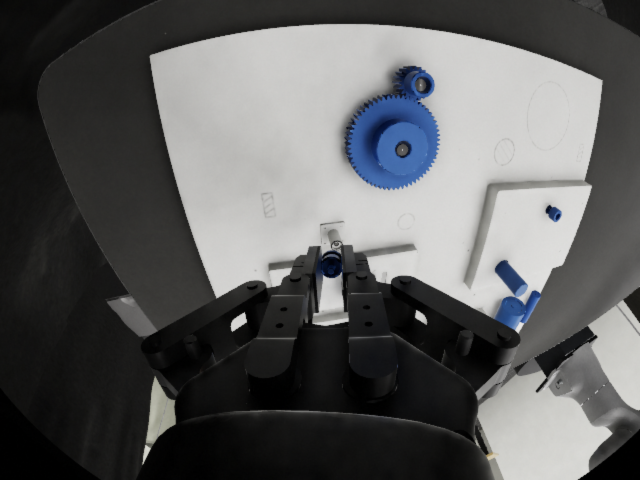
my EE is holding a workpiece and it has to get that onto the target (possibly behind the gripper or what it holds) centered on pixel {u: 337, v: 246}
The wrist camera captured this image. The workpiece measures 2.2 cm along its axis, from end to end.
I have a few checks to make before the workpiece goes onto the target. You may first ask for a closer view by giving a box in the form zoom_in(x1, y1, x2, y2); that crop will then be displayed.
zoom_in(280, 200, 390, 310)
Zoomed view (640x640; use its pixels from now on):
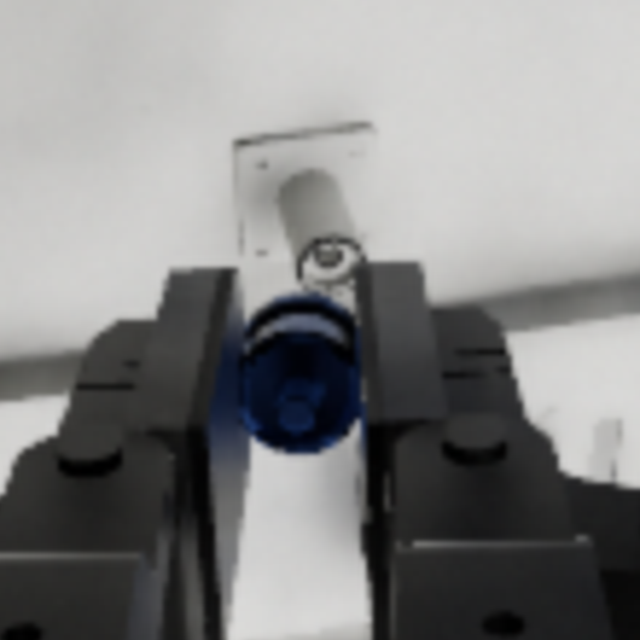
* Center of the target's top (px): (332, 268)
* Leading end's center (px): (303, 355)
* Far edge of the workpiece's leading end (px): (318, 416)
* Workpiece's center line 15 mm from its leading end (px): (298, 394)
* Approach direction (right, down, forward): [-0.13, -0.54, 0.83]
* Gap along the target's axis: 2.11 cm
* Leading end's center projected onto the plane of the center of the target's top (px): (272, 244)
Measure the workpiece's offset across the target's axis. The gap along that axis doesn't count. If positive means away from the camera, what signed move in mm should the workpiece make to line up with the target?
+5.6 mm
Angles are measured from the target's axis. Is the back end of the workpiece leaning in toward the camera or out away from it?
toward
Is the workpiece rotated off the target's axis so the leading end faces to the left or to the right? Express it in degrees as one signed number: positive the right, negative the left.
4.8
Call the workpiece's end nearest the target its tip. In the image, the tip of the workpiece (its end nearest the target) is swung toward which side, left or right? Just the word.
right
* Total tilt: 25.4°
